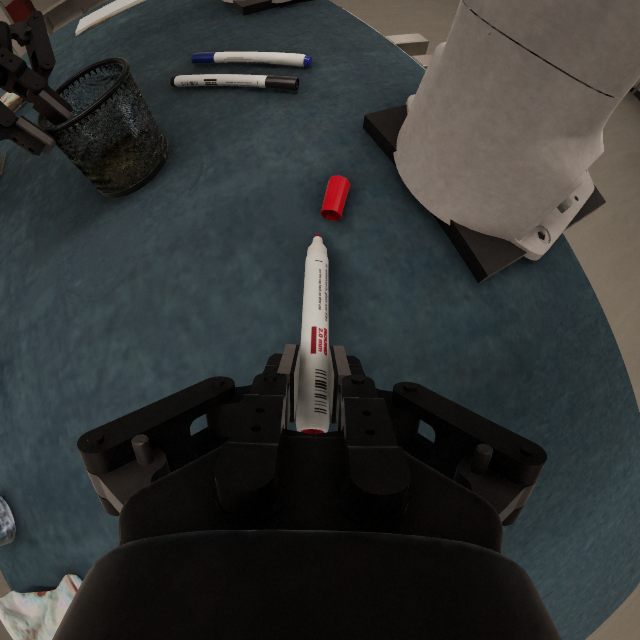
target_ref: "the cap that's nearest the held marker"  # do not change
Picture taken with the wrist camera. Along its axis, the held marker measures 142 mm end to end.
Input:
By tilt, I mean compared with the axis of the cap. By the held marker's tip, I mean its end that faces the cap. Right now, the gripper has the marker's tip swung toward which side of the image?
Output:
Left
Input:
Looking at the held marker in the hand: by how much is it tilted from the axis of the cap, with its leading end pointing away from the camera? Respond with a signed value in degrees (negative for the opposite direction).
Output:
+23
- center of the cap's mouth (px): (330,215)
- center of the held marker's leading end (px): (317,234)
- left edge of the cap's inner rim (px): (321,212)
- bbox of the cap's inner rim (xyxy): [321, 209, 339, 220]
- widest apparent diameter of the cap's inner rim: 18 px
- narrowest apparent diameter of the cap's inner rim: 10 px
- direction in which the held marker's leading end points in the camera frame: [0.01, -0.82, 0.58]
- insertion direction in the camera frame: [0.23, -0.95, 0.23]
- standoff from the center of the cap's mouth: 19.0 mm
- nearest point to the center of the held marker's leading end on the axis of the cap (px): (324,237)
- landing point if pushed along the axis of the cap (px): (323,212)
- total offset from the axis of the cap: 5.6 mm
